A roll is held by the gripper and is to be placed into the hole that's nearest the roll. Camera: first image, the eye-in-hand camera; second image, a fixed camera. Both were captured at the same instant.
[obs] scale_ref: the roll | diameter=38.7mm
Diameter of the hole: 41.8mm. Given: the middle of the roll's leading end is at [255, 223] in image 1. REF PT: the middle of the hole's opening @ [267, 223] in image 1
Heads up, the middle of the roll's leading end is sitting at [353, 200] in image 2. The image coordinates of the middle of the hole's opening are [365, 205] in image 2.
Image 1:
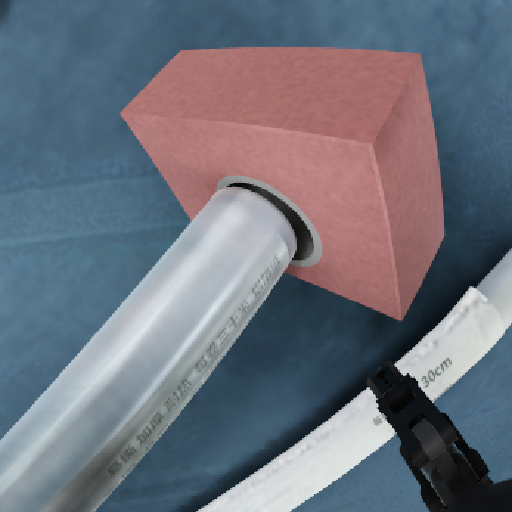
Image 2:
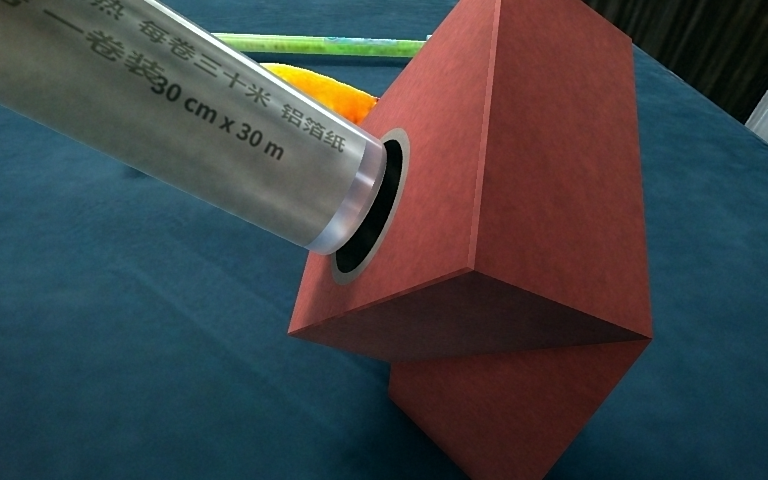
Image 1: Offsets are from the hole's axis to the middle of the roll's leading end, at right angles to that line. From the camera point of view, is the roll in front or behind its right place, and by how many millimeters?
Behind, 0.7 mm

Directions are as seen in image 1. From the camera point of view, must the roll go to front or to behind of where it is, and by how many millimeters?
To front, 0.7 mm

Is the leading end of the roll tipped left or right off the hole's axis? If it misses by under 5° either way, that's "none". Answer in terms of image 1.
none

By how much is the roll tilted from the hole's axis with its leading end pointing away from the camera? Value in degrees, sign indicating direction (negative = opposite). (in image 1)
6.5

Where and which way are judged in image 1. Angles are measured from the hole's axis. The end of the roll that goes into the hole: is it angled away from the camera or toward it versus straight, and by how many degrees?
Away from the camera, 6.5°

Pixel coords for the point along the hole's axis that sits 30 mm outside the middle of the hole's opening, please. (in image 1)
[224, 281]

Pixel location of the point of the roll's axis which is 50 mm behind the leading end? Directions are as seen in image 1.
[180, 320]

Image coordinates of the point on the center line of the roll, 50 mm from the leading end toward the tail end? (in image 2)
[189, 110]

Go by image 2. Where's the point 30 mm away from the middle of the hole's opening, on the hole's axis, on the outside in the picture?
[267, 165]

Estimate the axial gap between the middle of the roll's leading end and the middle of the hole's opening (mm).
3.0 mm

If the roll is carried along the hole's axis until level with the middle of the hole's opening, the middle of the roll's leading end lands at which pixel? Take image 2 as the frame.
[362, 203]

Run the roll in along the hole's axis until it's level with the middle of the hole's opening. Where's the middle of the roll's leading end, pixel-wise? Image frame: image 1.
[259, 217]

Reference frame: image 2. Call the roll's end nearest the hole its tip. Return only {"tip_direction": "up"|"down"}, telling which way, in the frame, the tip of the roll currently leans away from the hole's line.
{"tip_direction": "down"}

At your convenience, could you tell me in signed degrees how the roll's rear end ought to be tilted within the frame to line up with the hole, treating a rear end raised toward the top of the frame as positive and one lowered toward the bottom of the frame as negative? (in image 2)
-6.4°
